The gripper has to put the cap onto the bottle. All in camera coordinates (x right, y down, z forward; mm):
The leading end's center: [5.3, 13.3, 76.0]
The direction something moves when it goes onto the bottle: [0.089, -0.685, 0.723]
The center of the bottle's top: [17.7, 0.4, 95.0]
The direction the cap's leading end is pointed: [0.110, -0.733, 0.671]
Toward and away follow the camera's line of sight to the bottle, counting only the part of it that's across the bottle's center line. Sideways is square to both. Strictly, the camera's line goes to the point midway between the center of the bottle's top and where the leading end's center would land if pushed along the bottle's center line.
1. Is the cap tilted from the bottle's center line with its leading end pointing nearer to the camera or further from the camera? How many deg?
4° nearer
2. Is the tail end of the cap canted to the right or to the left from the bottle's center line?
left
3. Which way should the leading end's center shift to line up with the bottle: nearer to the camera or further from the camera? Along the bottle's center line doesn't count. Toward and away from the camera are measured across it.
further
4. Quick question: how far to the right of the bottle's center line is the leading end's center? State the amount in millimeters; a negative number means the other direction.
-9.9
